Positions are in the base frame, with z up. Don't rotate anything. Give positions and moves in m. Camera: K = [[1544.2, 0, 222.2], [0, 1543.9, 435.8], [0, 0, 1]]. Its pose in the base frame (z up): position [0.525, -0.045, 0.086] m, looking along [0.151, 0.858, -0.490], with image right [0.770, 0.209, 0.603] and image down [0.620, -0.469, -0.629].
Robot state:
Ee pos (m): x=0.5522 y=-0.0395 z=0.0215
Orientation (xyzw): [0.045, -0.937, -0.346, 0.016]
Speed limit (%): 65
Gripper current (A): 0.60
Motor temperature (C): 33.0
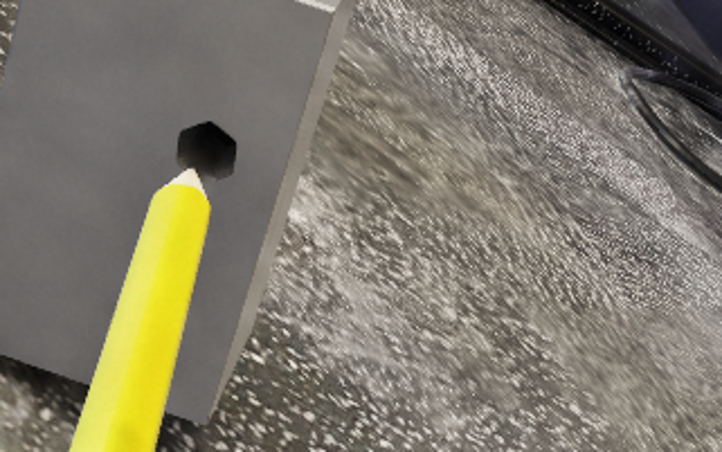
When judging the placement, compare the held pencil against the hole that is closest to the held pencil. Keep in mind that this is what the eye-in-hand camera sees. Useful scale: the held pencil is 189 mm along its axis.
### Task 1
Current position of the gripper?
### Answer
x=0.5522 y=-0.0395 z=0.0215

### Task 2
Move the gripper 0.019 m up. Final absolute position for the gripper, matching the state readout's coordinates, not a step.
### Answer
x=0.5522 y=-0.0395 z=0.0405

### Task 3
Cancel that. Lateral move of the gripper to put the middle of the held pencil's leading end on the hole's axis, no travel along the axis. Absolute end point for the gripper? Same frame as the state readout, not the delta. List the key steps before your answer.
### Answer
Now at x=0.5522 y=-0.0395 z=0.0215
Move by x=0.0005 y=0.0000 z=-0.0017
x: 0.5522 + 0.0005 = 0.5527
y: -0.0395 + 0.0000 = -0.0395
z: 0.0215 - 0.0017 = 0.0198
So: x=0.5527 y=-0.0395 z=0.0198
